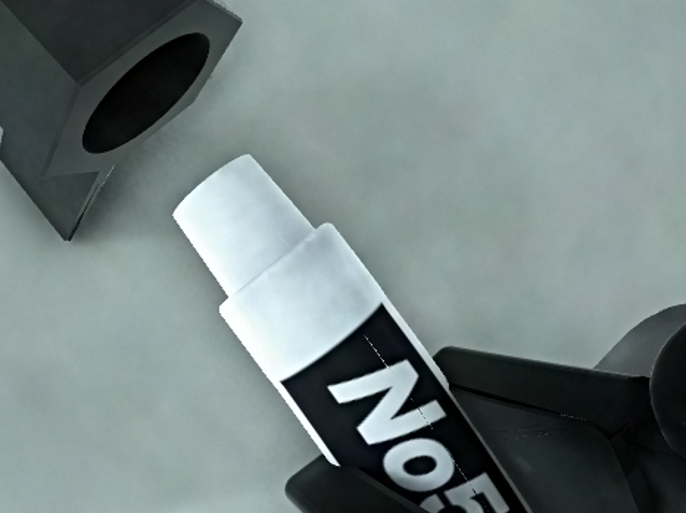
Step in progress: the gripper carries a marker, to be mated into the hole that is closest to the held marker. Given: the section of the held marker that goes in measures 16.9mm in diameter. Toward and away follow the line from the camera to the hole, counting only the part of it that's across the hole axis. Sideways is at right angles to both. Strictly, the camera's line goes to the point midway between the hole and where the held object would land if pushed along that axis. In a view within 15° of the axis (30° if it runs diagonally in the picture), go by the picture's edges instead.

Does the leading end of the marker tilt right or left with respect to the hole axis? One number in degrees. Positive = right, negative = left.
3
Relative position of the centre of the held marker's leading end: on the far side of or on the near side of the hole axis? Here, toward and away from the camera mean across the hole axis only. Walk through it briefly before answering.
Leading end at [212, 186], hole at [148, 95]
Gap along the axis ≈ 14.9 mm
Pushed straight in, it lands at [134, 101]
Its miss has a component of 5.6 px to the near side
Scale that way ≈ 2.62 px/mm
Offset = 5.6 / 2.62 = 2.1 mm
So: near side
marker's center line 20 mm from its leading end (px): [313, 317]
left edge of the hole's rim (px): [87, 152]
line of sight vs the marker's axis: 79°
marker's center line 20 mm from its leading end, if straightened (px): [320, 311]
